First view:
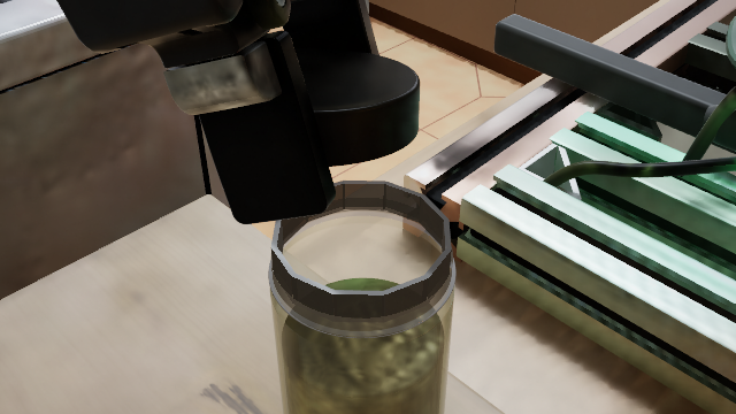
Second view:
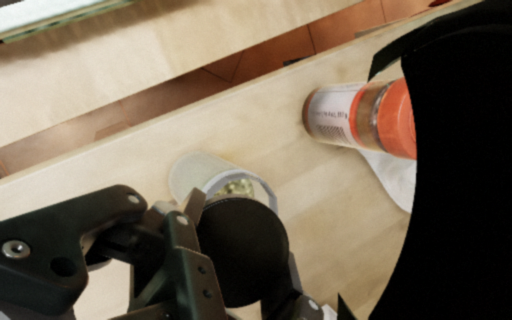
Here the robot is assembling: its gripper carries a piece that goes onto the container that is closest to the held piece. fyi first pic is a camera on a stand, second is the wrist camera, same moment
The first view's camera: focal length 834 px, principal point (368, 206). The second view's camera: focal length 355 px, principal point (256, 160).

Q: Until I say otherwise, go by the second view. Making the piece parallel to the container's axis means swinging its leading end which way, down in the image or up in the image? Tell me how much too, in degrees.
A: Up, 6 degrees
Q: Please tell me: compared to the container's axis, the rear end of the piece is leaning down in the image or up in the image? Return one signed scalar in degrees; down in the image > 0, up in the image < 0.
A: -6
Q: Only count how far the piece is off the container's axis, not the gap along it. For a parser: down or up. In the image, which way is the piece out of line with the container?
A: down
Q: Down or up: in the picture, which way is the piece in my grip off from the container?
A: down
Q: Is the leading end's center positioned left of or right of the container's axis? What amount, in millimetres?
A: Left, 15 mm
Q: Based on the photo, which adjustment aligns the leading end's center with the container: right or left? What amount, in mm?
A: Right, 15 mm
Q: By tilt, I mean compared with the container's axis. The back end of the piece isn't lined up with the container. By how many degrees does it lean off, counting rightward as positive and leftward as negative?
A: -11°
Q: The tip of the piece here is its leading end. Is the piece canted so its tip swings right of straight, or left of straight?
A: Right
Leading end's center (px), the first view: (312, 127)
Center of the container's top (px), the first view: (361, 233)
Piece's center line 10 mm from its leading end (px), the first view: (311, 86)
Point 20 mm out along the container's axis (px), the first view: (360, 166)
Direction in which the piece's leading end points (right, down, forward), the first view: [-0.02, 0.90, 0.43]
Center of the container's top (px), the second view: (242, 215)
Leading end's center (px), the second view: (231, 245)
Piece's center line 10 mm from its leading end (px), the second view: (234, 252)
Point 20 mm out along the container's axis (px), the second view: (257, 226)
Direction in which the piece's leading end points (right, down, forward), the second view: [-0.21, -0.05, 0.98]
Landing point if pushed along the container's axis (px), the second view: (217, 230)
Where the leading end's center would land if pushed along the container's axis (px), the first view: (315, 204)
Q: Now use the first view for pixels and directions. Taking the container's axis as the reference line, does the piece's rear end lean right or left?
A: Right
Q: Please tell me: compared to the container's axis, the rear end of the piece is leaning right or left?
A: Right
